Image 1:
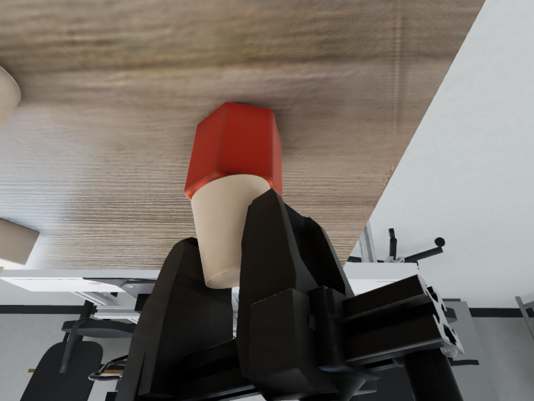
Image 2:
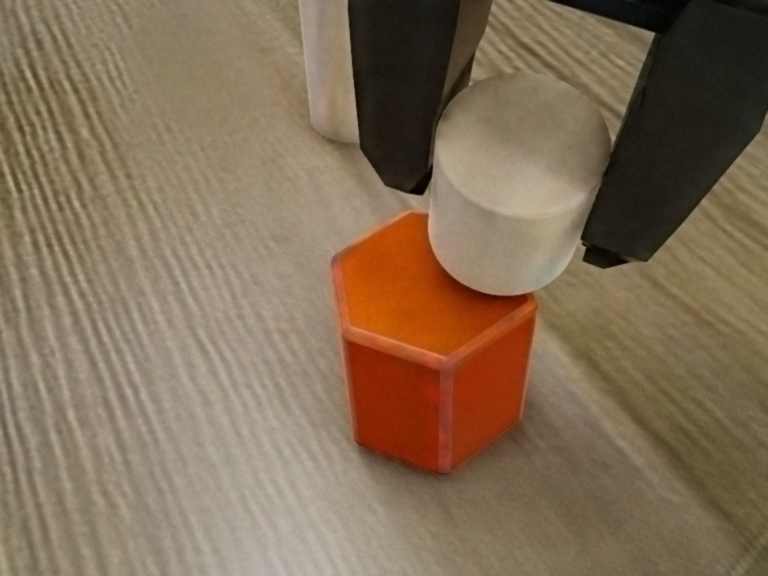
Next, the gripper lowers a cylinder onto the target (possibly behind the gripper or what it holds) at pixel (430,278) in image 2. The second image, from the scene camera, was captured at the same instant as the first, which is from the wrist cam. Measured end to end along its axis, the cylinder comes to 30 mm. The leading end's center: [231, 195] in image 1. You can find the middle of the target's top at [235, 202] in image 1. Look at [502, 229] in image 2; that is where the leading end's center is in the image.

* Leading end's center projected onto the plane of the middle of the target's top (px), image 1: [232, 180]
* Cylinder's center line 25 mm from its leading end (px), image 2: [517, 157]
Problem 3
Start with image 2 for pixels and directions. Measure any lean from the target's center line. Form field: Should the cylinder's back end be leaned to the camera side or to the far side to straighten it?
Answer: The back end should be leaned 17° to the far side.
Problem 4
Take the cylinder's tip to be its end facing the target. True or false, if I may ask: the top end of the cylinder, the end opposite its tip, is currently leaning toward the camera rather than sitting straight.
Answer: True
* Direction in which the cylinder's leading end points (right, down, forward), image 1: [-0.26, -0.87, 0.42]
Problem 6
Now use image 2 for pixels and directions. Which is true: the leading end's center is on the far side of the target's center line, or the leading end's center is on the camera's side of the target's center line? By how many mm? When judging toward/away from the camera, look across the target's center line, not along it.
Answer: Far side, 8 mm
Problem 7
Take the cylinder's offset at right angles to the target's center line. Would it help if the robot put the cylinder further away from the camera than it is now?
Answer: No
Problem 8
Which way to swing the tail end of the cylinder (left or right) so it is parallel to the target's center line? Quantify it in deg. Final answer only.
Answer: Left, 3°
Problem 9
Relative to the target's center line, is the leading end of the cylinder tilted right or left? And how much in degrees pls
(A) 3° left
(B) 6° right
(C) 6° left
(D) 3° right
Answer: A
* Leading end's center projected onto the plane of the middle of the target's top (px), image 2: [499, 253]
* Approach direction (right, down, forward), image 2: [0.04, 0.67, 0.74]
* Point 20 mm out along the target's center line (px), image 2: [431, 203]
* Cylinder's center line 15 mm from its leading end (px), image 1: [240, 233]
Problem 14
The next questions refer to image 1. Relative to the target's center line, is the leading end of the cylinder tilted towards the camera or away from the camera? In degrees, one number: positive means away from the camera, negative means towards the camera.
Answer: -4
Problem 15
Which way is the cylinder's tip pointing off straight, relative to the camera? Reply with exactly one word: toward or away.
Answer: toward
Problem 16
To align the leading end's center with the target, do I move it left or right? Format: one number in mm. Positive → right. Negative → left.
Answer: 2
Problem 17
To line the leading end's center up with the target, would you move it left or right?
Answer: Right
